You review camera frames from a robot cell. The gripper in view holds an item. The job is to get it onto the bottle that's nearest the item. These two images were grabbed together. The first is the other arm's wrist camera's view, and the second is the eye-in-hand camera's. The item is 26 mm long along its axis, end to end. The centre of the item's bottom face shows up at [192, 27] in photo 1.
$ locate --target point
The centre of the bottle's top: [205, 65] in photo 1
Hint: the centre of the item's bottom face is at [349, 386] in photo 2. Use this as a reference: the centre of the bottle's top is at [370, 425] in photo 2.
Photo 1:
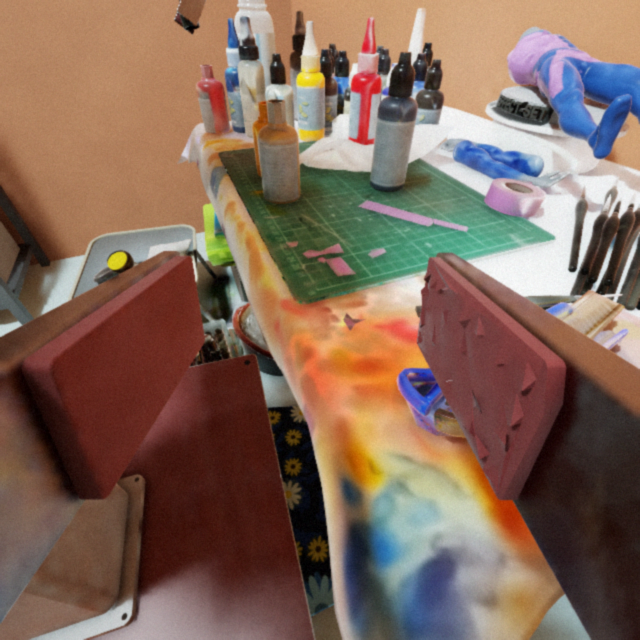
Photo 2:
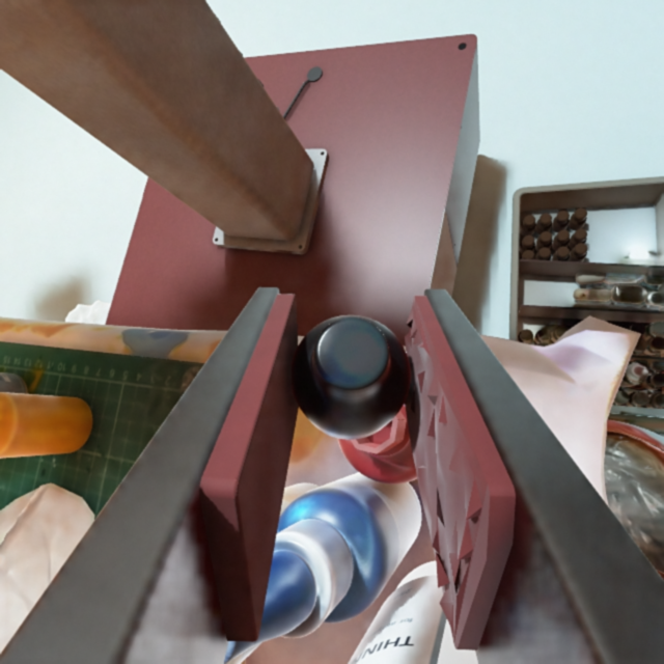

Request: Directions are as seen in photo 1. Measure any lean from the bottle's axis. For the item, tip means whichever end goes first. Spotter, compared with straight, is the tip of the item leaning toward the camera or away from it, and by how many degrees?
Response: Toward the camera, 17°
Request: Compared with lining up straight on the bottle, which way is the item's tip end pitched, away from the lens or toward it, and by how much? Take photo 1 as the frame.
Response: Toward the lens, 17°
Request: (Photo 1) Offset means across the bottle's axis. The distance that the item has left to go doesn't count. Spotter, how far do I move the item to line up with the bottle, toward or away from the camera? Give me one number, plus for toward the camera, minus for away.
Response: +3.6 mm
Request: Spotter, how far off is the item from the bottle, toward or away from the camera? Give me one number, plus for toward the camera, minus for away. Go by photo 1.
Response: -3.6 mm
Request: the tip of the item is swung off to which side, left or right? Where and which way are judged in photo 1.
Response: right
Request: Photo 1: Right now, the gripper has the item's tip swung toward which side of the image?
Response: Right
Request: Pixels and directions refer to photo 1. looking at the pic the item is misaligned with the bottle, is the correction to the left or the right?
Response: to the right
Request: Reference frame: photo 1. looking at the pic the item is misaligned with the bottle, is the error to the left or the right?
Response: to the left
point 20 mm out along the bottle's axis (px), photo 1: [202, 45]
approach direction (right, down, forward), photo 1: [-0.01, 0.72, 0.69]
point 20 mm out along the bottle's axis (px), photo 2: [348, 424]
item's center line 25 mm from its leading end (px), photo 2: [351, 357]
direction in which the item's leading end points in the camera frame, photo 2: [0.03, 0.27, 0.96]
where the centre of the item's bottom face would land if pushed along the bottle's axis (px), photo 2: [390, 398]
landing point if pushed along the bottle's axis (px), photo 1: [199, 65]
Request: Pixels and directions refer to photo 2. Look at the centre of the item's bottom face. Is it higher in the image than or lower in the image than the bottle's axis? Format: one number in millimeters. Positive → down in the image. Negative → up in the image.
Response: -6.9
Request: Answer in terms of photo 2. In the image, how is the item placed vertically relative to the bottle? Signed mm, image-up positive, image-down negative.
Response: +6.9 mm
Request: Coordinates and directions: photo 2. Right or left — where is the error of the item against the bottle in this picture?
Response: Right
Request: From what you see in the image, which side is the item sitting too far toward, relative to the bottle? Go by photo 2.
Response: The right
